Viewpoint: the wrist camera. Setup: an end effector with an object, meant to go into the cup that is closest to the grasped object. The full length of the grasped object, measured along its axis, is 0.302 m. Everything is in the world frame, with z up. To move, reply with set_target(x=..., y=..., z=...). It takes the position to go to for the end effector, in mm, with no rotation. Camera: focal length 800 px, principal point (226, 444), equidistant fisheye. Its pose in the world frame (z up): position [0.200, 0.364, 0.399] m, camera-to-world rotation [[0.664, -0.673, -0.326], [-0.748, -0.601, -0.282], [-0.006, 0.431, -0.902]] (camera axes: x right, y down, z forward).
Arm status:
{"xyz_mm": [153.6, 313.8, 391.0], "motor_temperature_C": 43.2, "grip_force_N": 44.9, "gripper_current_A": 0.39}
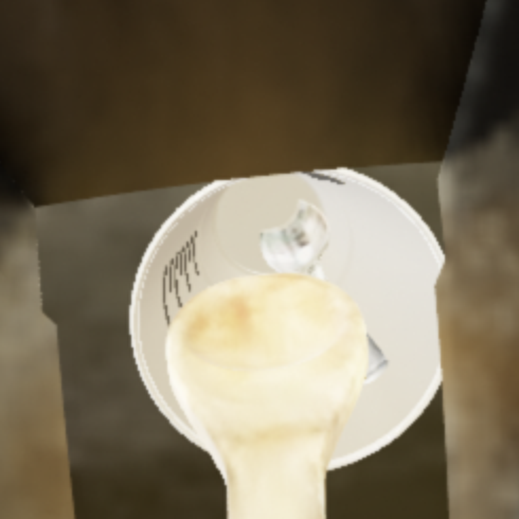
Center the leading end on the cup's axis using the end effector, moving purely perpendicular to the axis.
set_target(x=149.3, y=295.4, z=391.0)
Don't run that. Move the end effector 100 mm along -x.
set_target(x=53.6, y=313.8, z=391.0)
